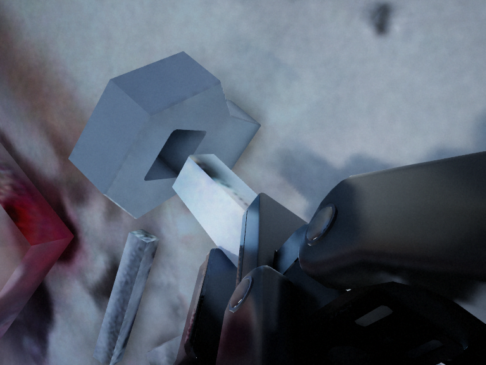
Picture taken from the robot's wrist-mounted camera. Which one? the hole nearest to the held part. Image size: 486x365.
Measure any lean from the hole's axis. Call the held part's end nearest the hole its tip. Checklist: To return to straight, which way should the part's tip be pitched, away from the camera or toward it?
The tip should be pitched 3° toward the camera.
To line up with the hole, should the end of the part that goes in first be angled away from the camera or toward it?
toward
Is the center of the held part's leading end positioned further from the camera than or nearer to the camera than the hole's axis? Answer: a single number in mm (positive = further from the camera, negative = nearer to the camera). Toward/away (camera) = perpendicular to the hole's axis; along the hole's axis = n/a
0
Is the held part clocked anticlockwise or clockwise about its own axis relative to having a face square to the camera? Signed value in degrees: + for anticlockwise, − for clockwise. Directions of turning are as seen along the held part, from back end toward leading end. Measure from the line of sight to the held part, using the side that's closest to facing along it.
30
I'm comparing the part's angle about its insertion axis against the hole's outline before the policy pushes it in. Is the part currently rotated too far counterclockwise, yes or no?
Yes.
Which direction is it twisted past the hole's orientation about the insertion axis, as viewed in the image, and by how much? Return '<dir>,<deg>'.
counterclockwise,4
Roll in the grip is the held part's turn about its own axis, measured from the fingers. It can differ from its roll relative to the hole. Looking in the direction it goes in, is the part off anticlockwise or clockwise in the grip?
anticlockwise
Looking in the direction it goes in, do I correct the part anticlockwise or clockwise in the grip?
clockwise
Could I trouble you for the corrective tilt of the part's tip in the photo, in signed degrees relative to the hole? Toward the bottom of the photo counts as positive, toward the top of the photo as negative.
+5°
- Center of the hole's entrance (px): [176, 155]
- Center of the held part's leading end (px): [192, 169]
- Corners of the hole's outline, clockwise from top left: [173, 129], [208, 130], [178, 177], [142, 181]
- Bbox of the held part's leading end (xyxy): [168, 153, 215, 185]
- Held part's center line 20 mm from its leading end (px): [239, 220]
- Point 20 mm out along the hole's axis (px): [227, 201]
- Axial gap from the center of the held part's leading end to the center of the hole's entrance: 6 mm
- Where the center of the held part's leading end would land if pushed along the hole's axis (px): [176, 154]
